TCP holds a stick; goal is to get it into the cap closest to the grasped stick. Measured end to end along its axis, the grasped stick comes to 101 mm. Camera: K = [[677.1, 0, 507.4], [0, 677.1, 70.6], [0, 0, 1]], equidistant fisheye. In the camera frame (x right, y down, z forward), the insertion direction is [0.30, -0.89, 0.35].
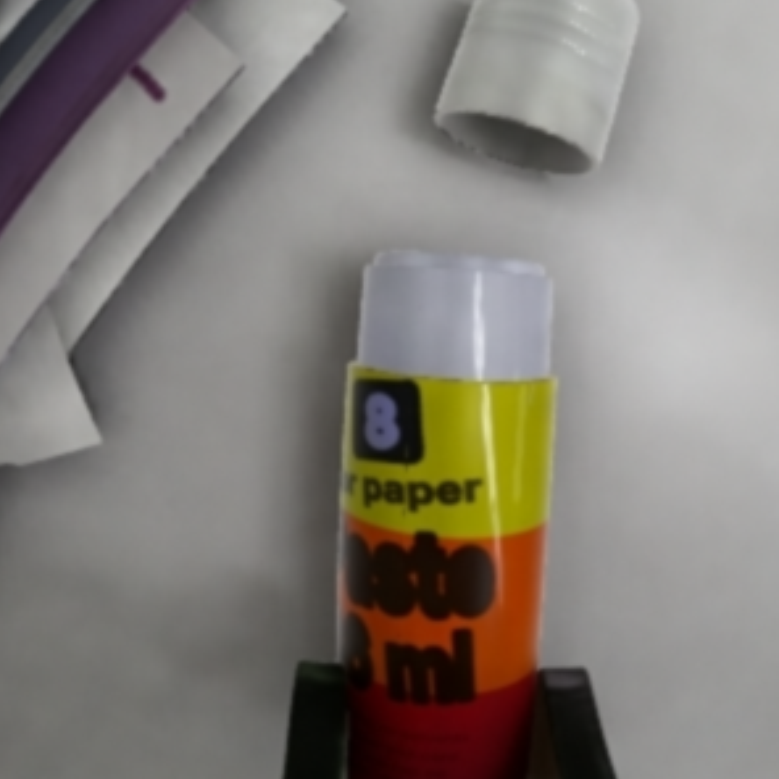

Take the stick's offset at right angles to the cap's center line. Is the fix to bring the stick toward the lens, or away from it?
Away from the lens, 11.3 mm.

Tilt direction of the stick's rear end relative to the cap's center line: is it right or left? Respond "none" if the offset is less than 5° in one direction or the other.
Right

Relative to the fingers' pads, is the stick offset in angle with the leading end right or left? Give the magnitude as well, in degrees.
1° left
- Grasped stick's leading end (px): (459, 260)
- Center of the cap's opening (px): (515, 145)
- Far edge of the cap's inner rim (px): (508, 162)
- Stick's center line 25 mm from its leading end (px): (449, 432)
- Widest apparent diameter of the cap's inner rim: 162 px
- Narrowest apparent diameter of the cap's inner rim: 42 px
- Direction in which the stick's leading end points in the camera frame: [0.05, -0.93, 0.36]
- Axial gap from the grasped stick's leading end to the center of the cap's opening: 21.9 mm
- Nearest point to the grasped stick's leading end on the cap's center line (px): (474, 270)
